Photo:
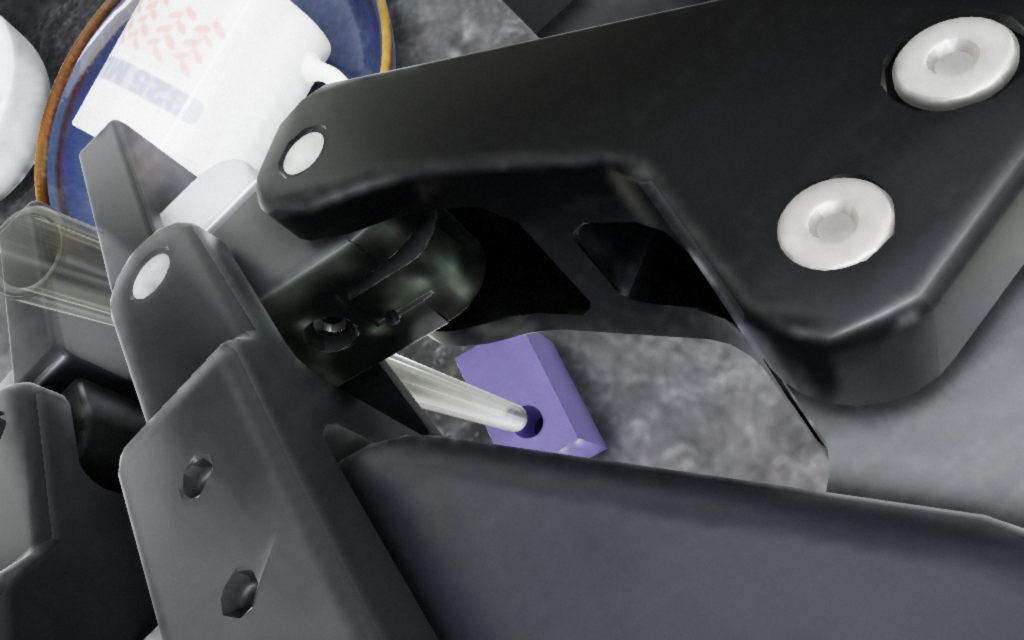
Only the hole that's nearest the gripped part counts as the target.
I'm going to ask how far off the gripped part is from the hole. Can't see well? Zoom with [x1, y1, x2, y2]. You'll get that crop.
[460, 360, 560, 460]
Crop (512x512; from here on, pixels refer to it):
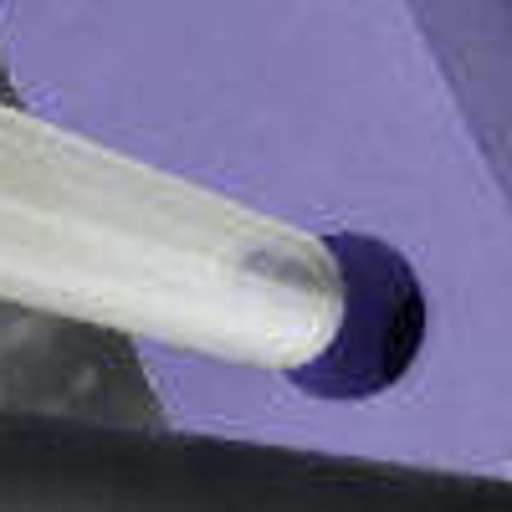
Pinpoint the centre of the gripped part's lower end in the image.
(276, 297)
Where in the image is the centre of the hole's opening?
(344, 316)
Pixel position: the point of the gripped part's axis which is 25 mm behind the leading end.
(184, 266)
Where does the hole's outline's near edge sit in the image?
(420, 342)
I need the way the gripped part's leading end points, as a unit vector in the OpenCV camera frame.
[0.24, 0.21, 0.95]
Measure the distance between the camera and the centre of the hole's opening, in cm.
27.8 cm
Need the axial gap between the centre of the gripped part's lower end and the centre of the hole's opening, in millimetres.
1.4 mm
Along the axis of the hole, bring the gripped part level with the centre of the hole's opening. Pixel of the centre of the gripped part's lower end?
(283, 300)
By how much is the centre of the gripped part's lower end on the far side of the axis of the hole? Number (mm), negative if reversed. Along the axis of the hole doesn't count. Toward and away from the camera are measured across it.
4.9
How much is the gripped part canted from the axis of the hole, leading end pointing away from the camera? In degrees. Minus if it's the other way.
6
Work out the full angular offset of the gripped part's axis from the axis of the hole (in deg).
6 degrees
